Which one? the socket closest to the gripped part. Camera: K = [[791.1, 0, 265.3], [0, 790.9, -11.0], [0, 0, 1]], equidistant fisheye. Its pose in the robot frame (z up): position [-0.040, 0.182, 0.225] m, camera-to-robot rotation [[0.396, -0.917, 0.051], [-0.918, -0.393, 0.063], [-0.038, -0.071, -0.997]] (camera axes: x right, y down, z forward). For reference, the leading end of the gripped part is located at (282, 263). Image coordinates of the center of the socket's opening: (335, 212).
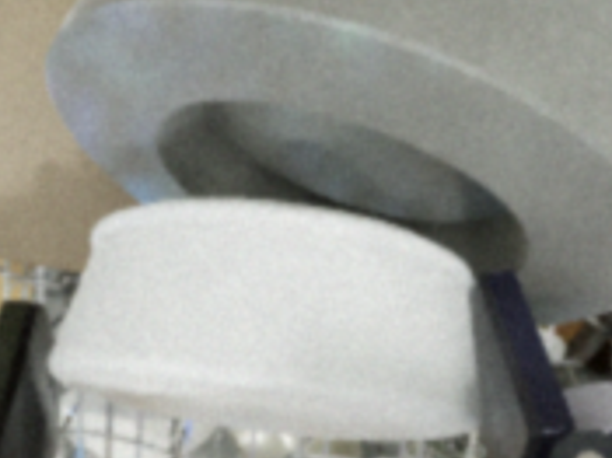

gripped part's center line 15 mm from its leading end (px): (271, 342)
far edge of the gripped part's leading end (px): (269, 305)
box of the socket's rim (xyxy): [155, 101, 527, 290]
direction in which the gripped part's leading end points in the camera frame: [0.13, -0.79, 0.59]
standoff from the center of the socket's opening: 13.0 mm
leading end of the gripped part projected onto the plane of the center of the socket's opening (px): (306, 201)
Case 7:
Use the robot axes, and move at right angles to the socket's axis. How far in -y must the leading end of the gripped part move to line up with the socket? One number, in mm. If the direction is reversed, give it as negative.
5.7
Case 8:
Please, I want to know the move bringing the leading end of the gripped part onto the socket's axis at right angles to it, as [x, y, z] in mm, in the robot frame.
[0.4, -5.7, 0.6]
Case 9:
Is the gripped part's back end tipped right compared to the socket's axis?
yes
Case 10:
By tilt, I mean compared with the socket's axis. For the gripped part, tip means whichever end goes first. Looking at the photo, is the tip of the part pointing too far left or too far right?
It's pointing too far left.
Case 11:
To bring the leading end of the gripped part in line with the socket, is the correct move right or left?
right
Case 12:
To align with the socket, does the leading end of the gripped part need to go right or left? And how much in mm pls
5.7 mm right
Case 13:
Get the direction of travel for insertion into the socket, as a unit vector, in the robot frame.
[0.85, 0.00, -0.52]
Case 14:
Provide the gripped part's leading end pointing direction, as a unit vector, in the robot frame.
[0.81, 0.23, -0.54]
